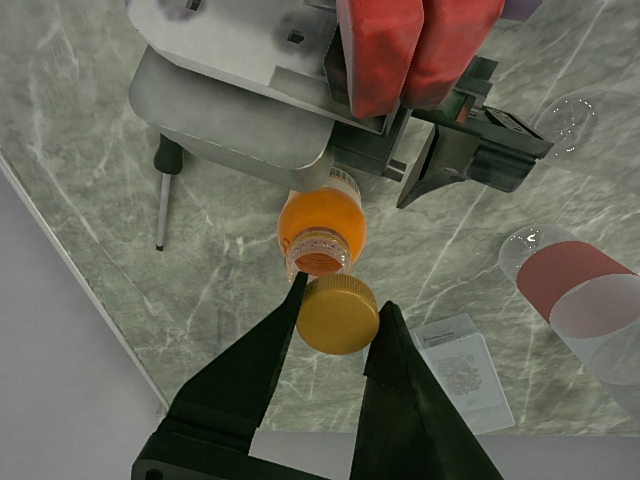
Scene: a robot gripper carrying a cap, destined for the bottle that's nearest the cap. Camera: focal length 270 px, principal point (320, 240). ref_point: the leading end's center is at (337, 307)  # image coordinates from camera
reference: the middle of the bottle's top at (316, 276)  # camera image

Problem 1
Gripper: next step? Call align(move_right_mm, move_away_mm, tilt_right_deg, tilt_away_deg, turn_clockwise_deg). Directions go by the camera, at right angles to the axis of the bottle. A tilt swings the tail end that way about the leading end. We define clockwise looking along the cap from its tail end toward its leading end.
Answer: align(-11.5, -5.1, 1, 7, 0)
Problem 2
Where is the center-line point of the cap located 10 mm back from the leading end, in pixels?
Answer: (336, 320)
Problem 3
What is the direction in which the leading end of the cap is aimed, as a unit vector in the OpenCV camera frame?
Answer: [0.07, -0.40, 0.91]
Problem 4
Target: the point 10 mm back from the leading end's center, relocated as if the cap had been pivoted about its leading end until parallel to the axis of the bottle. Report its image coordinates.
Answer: (337, 322)
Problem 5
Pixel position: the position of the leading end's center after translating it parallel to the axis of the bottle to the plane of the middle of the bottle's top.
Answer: (337, 284)
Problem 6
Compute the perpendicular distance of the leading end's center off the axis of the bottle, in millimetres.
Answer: 12.6 mm
